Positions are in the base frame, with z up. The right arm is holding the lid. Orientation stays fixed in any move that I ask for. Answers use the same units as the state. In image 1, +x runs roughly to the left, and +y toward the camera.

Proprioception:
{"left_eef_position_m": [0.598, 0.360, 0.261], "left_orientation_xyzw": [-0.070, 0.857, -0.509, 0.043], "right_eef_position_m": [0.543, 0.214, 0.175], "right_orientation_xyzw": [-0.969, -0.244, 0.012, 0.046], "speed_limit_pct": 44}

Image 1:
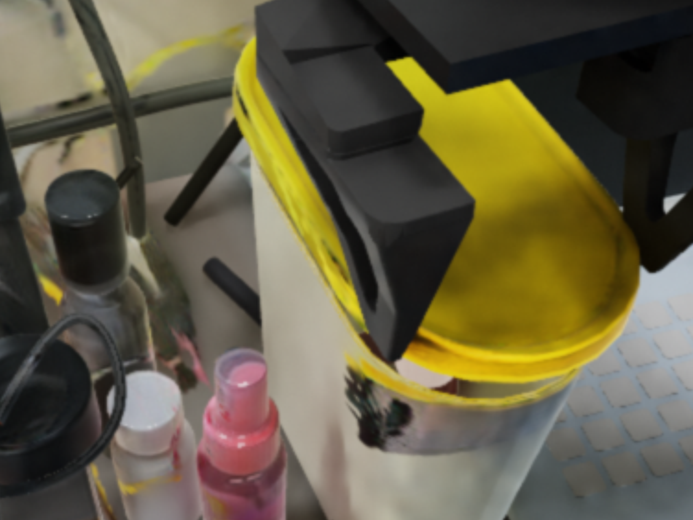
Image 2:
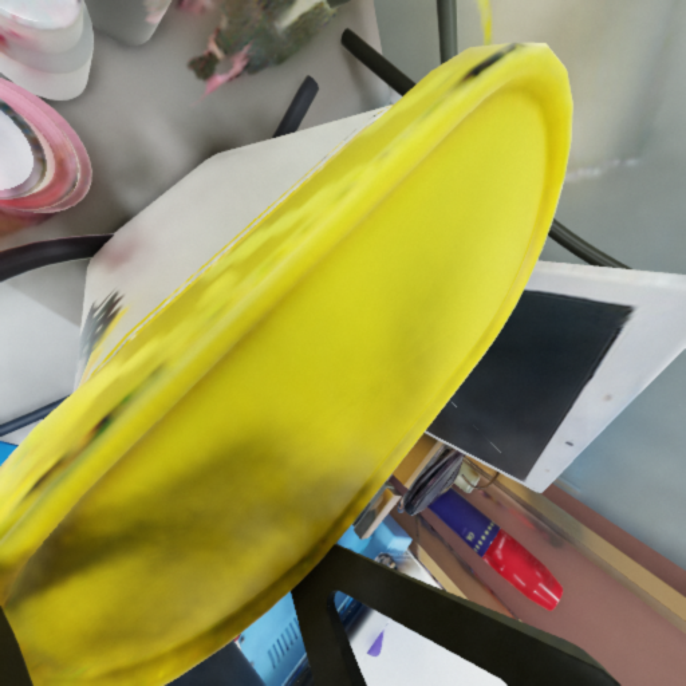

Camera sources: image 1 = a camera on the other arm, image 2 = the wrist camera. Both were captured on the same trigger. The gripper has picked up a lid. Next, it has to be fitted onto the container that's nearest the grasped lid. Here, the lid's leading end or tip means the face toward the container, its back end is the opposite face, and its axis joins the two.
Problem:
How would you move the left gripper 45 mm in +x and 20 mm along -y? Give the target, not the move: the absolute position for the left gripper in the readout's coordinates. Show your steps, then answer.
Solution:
Now at [0.598, 0.360, 0.261]
Move by [0.045, -0.020, 0.000]
x: 0.598 + 0.045 = 0.643
y: 0.360 - 0.020 = 0.340
z: 0.261 + 0.000 = 0.261
Final answer: [0.643, 0.340, 0.261]

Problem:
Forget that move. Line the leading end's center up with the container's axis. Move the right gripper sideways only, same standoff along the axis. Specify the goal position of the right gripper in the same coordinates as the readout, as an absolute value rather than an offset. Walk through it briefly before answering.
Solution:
Now at [0.543, 0.214, 0.175]
Move by [-0.002, -0.008, 0.000]
x: 0.543 - 0.002 = 0.541
y: 0.214 - 0.008 = 0.206
z: 0.175 + 0.000 = 0.175
Final answer: [0.541, 0.206, 0.175]
